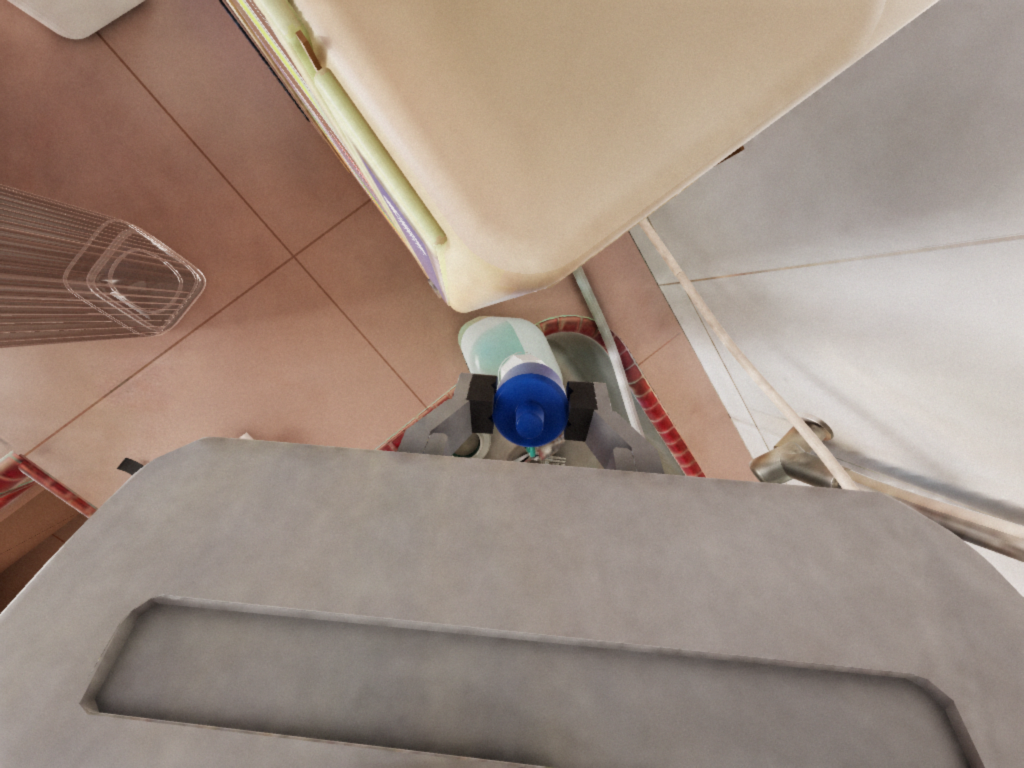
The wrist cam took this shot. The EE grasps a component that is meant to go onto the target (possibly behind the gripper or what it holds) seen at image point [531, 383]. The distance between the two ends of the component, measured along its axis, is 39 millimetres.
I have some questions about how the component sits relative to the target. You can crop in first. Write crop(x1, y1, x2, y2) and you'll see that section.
crop(460, 320, 600, 460)
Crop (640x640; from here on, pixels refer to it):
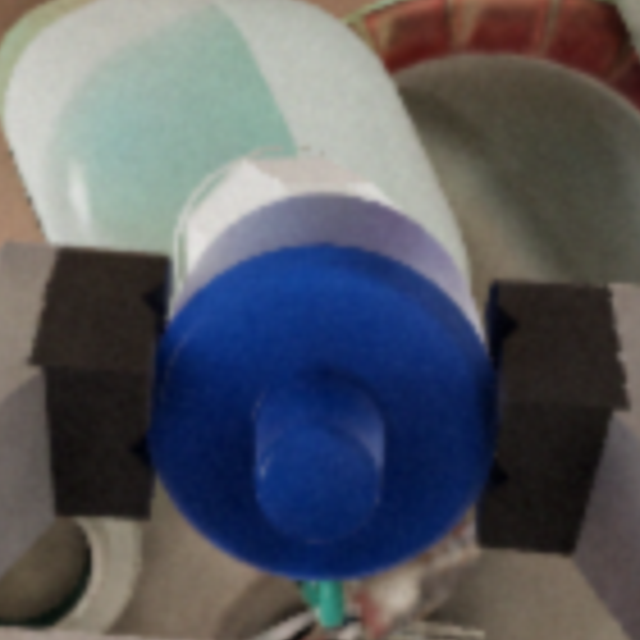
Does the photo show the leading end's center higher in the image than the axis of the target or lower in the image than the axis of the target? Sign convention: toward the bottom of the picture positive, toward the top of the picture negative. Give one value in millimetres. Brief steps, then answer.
Leading end at [324, 339], target at [328, 292]
Gap along the axis ≈ 7.0 mm
Pushed straight on, it lands at [308, 323]
Its miss has a component of 30.4 px toward the bottom of the picture
Scale that way ≈ 9.75 px/mm
Offset = 30.4 / 9.75 = 3.1 mm
So: 3.1
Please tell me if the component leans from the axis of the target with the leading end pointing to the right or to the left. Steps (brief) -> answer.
Leading end at [324, 339]
30 mm back along its center line: [319, 448]
If it were straight, that would be at [420, 429]
The difference has a component of 97.1 px to the left
At about 12.6 px/mm, that's 97.1 / 12.6 = 7.7 mm
Its rear end leans asin(7.7 / 30) = 15° that way, so its leading end points to the right
So: right
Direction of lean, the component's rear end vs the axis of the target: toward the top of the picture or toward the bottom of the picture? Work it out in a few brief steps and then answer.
Leading end at [324, 339]
30 mm back along its center line: [319, 448]
If it were straight, that would be at [420, 429]
The difference has a component of 17.6 px toward the bottom of the picture
At about 12.49 px/mm, that's 17.6 / 12.49 = 1.4 mm
Its rear end leans asin(1.4 / 30) = 3° that way, so its leading end points toward the top of the picture
So: down
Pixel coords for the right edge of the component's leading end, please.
[477, 343]
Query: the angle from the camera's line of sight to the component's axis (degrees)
16
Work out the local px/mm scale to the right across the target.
9.7
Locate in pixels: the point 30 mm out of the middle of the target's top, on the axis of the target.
[419, 366]
